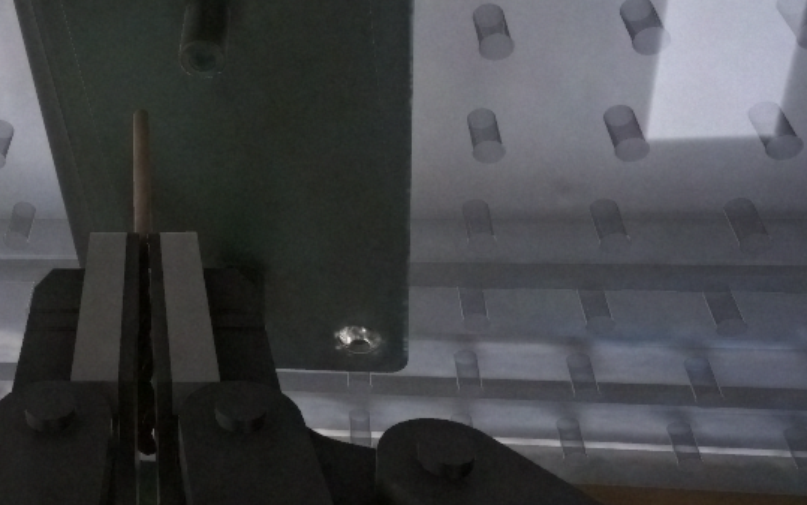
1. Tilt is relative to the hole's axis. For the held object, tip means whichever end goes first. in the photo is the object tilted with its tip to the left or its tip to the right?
left
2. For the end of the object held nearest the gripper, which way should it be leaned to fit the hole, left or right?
left
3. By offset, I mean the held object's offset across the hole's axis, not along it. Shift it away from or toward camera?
Toward
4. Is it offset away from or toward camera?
Away
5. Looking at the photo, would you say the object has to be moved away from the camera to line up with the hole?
No
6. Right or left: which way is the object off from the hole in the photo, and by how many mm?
Left, 8.6 mm
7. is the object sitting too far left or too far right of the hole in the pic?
too far left
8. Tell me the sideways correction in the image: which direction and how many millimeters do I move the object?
Right, 8.6 mm
